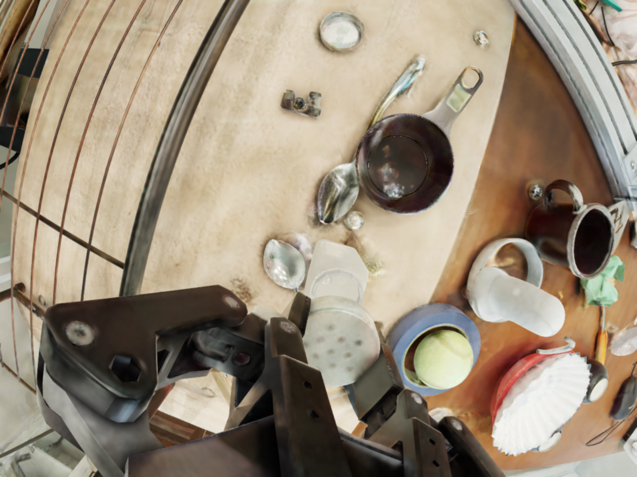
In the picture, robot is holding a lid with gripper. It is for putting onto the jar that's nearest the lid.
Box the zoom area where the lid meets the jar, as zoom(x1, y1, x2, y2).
zoom(250, 230, 470, 450)
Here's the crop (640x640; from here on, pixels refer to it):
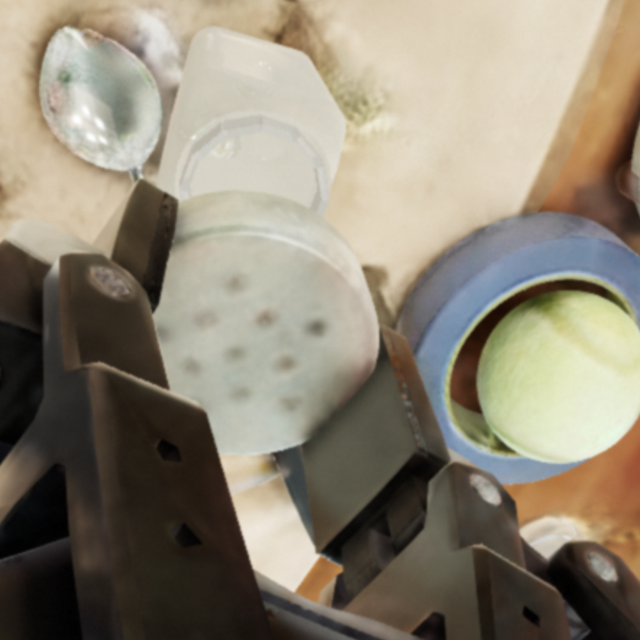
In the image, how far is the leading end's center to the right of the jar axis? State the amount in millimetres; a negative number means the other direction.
-5
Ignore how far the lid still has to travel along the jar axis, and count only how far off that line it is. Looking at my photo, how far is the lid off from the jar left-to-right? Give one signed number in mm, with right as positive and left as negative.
-5 mm
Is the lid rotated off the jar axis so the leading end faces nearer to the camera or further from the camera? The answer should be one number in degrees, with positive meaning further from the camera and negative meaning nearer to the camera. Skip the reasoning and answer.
-1
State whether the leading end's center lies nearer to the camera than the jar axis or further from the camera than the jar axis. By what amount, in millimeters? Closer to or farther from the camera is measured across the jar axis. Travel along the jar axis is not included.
Nearer, 7 mm
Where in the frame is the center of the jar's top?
(254, 196)
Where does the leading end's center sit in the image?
(239, 302)
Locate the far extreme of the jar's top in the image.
(261, 264)
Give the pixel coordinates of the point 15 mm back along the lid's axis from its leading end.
(239, 348)
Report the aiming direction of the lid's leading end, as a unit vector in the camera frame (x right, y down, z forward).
[0.03, -0.17, 0.98]
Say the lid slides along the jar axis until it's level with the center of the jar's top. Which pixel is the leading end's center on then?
(230, 170)
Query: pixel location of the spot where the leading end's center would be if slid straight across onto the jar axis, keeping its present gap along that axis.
(274, 336)
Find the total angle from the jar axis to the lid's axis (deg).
2°
